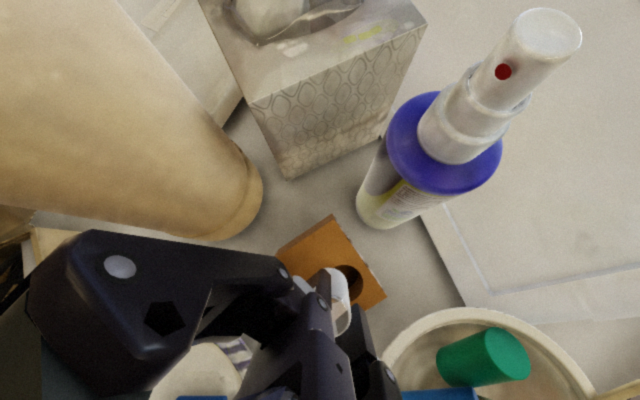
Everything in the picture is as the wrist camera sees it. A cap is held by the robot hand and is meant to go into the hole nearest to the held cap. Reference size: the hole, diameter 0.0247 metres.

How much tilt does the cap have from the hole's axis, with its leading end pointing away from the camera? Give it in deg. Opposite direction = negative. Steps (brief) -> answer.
Leading end at (329, 285)
10 mm back along its center line: (329, 292)
If it were straight, that would be at (329, 293)
The difference has a component of 0.4 px towards the camera
At about 1.67 px/mm, that's 0.4 / 1.67 = 0.2 mm
Its back end leans asin(0.2 / 10) = 1° that way, so its leading end points away from the camera
So: 1
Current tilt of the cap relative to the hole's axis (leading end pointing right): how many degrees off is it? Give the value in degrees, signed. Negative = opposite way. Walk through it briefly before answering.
Leading end at (329, 285)
10 mm back along its center line: (329, 292)
If it were straight, that would be at (329, 293)
The difference has a component of 0.4 px left
At about 1.72 px/mm, that's 0.4 / 1.72 = 0.2 mm
Its back end leans asin(0.2 / 10) = 1° that way, so its leading end points right
So: 1
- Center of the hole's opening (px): (343, 284)
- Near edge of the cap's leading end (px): (326, 267)
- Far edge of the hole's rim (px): (346, 302)
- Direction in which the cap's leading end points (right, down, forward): [0.04, -0.05, 1.00]
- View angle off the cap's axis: 22°
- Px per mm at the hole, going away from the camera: 1.5
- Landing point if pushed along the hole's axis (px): (328, 284)
